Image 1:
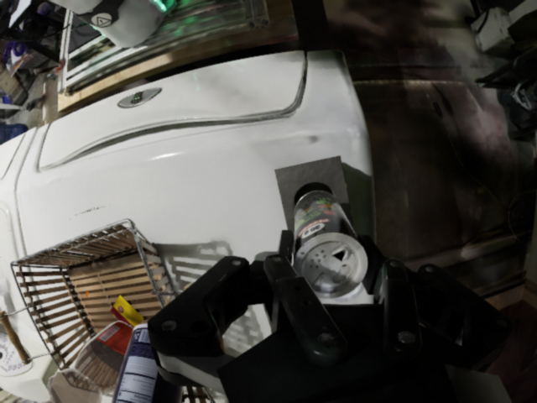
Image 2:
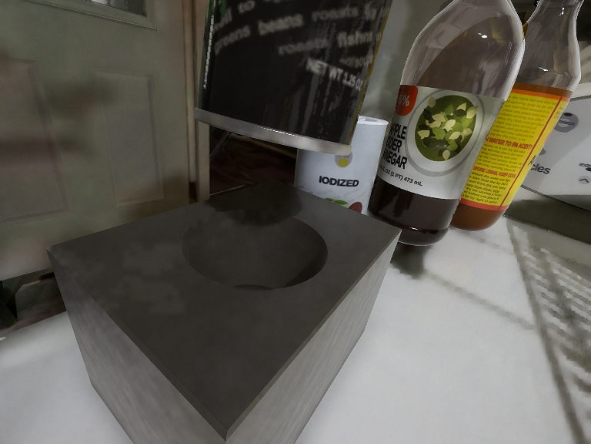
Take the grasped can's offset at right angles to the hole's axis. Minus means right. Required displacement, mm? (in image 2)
2 mm
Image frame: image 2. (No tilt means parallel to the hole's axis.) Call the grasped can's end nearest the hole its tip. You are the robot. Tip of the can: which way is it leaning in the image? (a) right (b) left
b
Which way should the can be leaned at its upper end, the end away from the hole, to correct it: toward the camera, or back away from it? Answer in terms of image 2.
Toward the camera
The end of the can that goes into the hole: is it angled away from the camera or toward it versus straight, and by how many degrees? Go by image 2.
Toward the camera, 7°
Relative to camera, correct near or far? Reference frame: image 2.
Near
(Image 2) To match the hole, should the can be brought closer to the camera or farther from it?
Closer
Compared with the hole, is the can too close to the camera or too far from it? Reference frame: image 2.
Too far
